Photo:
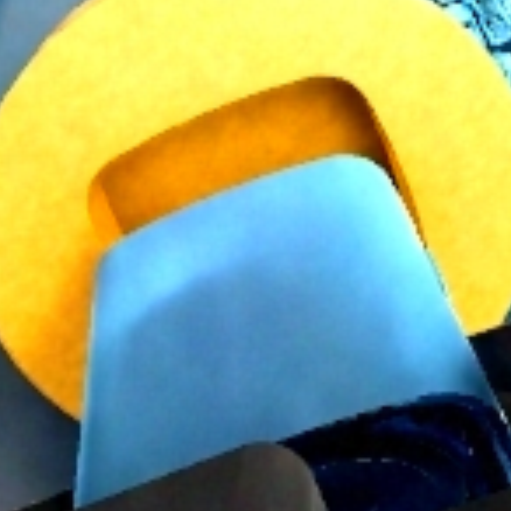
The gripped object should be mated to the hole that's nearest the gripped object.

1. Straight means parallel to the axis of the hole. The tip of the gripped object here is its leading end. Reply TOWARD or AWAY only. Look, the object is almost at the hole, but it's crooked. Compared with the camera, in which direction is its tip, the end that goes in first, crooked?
TOWARD
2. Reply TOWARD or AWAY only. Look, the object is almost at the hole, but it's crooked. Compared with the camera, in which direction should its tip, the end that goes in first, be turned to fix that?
AWAY
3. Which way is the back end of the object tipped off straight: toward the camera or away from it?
The back end is tipped away from the camera.
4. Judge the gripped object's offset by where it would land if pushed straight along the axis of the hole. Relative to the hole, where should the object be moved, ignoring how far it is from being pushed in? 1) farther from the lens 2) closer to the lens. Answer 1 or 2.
2
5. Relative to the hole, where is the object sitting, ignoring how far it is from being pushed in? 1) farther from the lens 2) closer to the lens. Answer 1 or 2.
1
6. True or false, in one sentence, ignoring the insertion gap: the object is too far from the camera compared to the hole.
True, it is too far from the camera.
